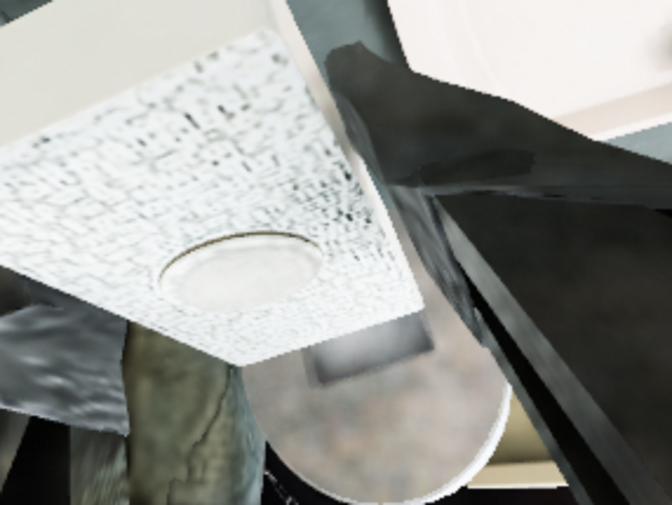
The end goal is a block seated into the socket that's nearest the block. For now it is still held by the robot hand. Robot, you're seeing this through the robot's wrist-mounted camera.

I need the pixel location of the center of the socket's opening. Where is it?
[358, 327]

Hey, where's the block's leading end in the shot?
[315, 283]

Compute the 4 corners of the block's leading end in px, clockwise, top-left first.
[227, 263], [384, 206], [426, 309], [239, 368]

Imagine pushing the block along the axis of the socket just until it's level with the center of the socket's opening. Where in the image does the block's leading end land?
[386, 353]

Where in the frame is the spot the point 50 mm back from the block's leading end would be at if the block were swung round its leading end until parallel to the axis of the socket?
[181, 150]

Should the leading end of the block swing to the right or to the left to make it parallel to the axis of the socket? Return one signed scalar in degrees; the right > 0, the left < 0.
1

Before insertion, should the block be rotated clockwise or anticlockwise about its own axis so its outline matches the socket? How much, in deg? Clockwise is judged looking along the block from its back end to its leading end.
Anticlockwise, 1°

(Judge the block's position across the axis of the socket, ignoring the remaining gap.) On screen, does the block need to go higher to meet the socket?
Yes

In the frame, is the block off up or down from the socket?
down
